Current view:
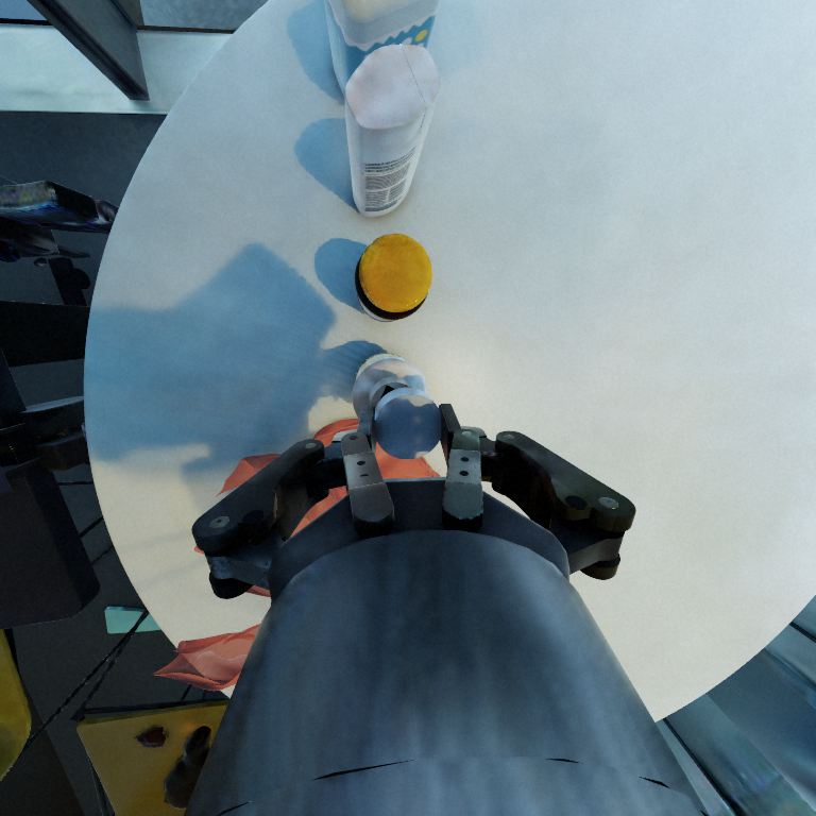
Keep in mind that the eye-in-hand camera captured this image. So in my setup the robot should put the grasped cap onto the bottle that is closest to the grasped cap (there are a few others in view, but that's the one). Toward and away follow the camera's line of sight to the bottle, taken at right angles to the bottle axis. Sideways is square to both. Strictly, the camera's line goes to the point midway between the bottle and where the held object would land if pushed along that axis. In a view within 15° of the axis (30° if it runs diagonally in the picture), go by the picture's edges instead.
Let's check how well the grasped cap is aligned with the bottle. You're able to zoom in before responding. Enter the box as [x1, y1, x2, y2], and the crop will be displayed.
[350, 360, 460, 470]
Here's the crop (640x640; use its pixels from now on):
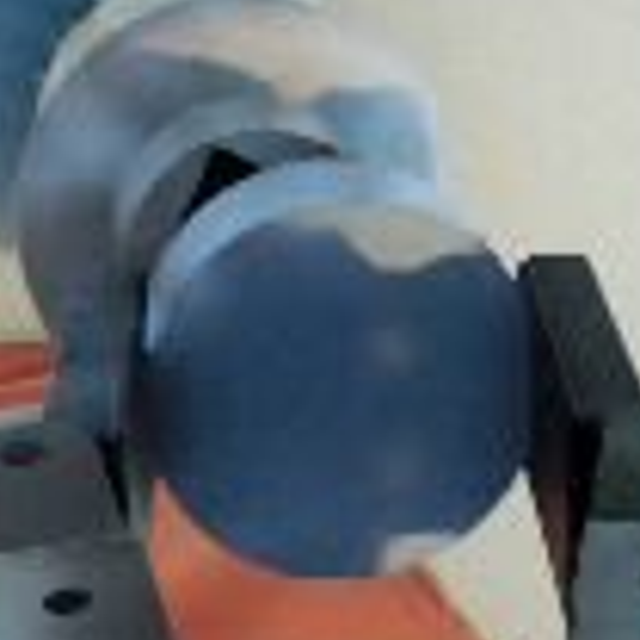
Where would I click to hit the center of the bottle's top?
(263, 269)
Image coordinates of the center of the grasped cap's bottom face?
(327, 343)
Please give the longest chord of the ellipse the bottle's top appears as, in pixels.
281 px
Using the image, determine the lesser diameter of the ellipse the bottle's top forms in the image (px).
270 px
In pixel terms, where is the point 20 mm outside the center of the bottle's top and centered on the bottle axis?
(281, 314)
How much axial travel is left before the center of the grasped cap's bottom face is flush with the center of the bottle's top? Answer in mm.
Unclear from nearly end-on: roughly 2 to 23 mm. A look from the side would help.
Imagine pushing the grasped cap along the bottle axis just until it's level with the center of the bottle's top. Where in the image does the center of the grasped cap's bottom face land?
(311, 310)
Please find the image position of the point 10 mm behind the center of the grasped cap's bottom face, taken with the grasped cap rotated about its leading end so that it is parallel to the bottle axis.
(339, 370)
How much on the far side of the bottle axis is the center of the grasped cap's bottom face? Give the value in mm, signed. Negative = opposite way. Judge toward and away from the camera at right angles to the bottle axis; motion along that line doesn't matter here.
6.6
